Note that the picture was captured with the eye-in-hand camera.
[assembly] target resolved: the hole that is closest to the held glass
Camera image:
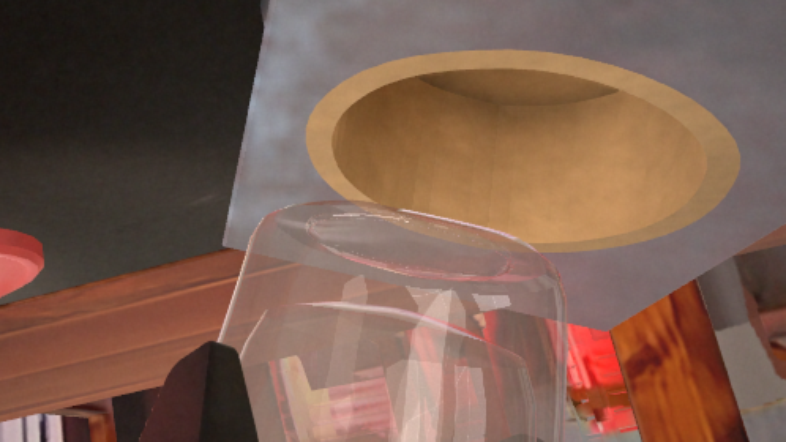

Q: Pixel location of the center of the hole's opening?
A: (508, 169)
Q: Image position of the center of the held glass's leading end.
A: (409, 243)
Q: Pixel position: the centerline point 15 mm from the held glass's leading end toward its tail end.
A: (391, 342)
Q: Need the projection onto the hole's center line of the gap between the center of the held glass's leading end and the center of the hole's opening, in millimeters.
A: 14
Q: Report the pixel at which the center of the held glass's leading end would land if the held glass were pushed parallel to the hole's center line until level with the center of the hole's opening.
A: (420, 158)
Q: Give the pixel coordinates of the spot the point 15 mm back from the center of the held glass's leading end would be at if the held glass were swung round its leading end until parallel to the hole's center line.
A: (396, 339)
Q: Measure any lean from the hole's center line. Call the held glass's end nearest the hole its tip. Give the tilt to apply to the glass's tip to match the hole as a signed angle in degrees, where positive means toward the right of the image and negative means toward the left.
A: -3°
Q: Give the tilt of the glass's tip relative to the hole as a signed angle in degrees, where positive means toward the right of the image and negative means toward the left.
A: +3°
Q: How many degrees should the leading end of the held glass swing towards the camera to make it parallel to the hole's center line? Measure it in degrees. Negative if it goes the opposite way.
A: -8
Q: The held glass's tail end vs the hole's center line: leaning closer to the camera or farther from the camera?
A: farther
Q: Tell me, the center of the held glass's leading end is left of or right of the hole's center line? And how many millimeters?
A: 13 mm left
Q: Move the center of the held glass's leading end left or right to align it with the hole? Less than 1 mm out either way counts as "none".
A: right
